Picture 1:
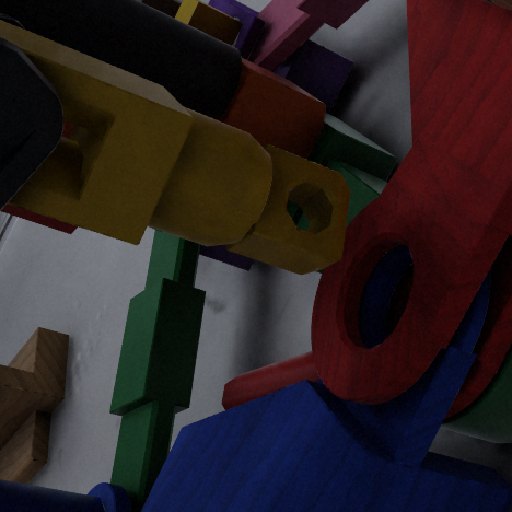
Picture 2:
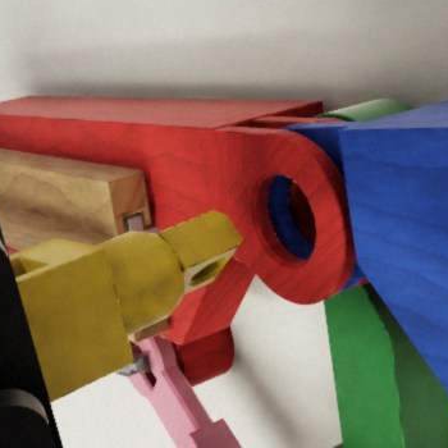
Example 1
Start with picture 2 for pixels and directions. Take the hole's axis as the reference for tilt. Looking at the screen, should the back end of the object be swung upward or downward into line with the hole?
upward
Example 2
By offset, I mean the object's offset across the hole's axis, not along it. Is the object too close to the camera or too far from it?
Too far
